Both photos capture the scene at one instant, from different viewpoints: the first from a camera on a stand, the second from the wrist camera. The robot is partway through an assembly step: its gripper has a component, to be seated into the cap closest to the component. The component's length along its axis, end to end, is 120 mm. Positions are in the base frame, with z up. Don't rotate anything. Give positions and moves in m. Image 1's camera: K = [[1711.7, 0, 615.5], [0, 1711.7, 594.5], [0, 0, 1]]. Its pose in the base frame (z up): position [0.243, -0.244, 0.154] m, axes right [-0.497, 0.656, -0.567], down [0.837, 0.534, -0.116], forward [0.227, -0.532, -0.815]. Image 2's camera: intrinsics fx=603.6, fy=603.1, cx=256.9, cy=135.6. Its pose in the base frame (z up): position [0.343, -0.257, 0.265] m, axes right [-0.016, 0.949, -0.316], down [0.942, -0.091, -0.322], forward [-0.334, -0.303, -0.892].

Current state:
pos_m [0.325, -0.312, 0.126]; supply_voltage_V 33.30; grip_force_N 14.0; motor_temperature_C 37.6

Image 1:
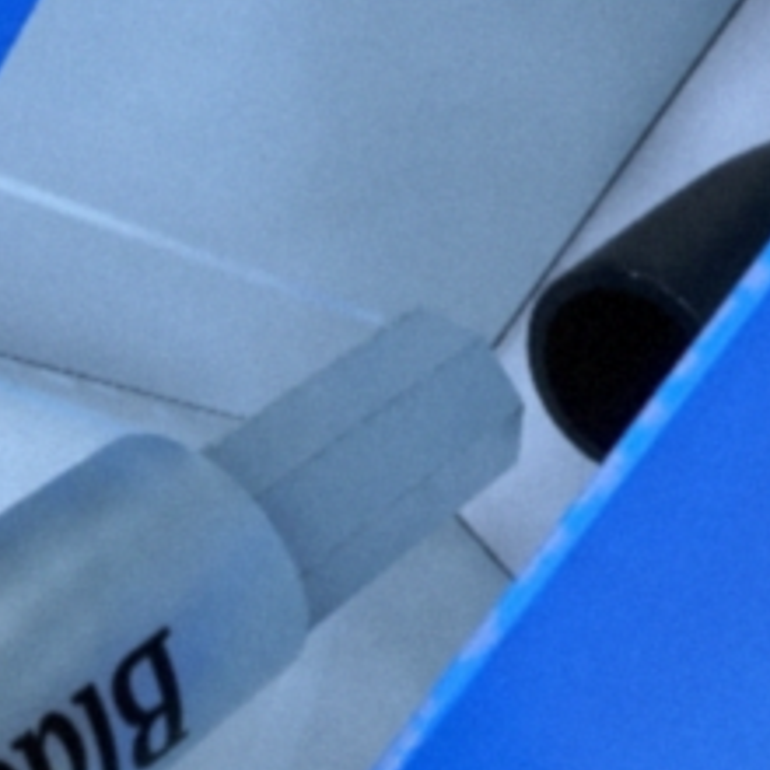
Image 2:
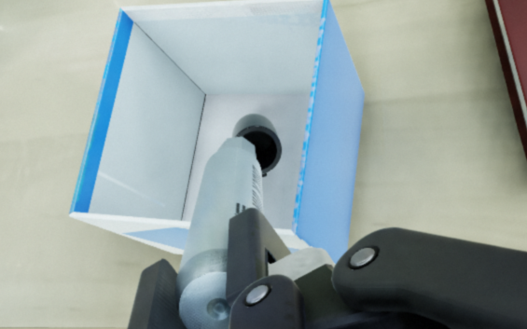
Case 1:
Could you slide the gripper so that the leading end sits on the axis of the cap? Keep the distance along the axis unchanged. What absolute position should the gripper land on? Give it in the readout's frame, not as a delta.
[0.327, -0.304, 0.122]
